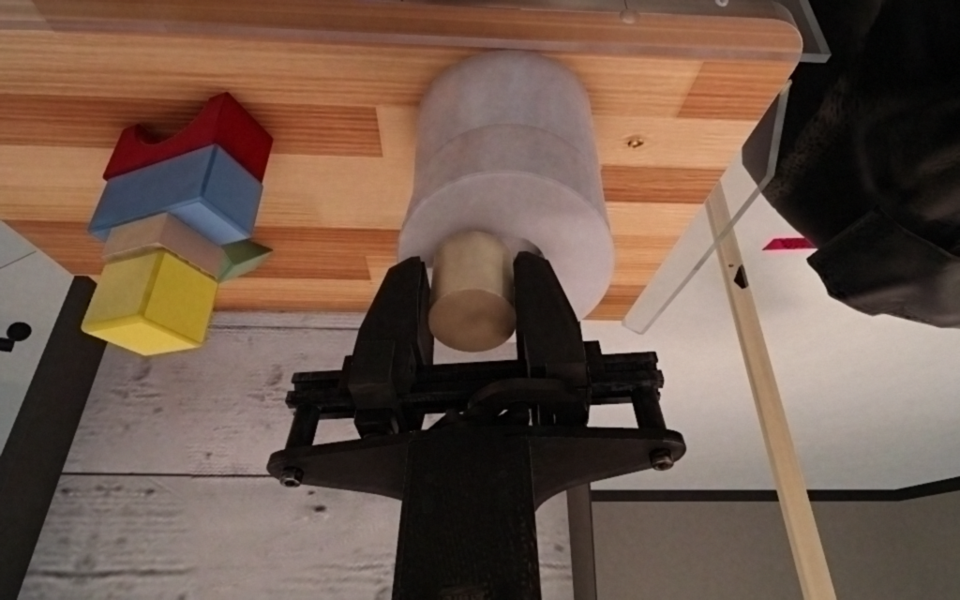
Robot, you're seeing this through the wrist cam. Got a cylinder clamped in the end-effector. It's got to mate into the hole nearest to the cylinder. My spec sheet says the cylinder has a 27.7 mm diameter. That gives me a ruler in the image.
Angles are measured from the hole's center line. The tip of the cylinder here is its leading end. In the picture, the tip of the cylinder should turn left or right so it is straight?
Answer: right
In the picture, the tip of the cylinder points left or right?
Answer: left
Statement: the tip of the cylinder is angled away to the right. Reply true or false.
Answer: false
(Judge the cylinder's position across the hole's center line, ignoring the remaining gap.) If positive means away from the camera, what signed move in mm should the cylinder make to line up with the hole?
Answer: +2.4 mm
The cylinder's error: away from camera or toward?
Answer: Toward the camera.
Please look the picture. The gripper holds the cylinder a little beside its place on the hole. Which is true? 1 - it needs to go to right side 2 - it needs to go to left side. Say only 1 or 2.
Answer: 1
